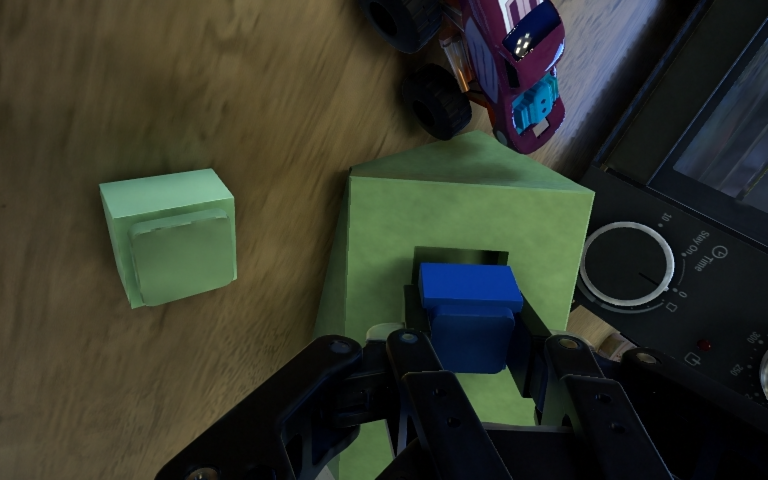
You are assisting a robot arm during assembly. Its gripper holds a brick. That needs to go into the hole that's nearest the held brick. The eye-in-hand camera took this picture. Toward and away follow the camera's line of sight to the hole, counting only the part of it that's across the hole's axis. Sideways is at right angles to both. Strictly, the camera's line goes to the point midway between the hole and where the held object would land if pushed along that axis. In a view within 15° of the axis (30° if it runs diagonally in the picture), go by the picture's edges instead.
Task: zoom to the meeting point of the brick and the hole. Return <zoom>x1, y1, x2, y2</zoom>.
<zoom>370, 200, 550, 380</zoom>
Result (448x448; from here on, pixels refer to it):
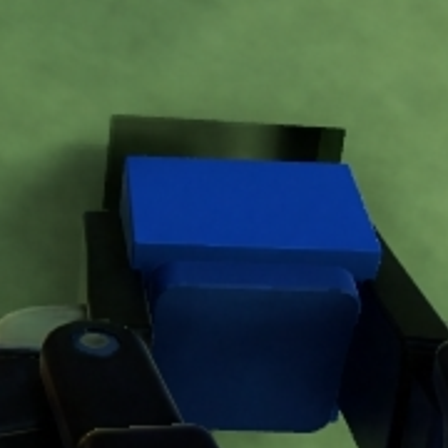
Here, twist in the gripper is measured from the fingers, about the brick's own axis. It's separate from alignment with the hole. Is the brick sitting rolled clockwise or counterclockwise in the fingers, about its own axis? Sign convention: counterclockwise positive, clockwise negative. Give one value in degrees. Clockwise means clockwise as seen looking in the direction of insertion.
0.2
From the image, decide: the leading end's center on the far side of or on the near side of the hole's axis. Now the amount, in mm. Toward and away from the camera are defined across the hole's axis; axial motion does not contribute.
0 mm
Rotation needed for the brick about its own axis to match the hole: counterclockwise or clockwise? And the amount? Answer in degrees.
1.4° clockwise
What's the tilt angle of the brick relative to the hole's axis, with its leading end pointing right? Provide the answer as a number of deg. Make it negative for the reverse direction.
5.5
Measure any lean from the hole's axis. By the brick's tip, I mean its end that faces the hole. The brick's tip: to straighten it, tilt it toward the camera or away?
Away, by 13.4°.
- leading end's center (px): (222, 246)
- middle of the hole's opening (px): (215, 229)
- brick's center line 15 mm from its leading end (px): (236, 316)
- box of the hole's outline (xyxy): [91, 113, 346, 337]
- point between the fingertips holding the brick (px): (219, 275)
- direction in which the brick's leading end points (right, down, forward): [0.01, -0.54, 0.84]
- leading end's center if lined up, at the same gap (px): (221, 247)
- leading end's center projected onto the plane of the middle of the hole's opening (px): (216, 228)
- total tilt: 14.5°
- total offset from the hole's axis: 0 mm
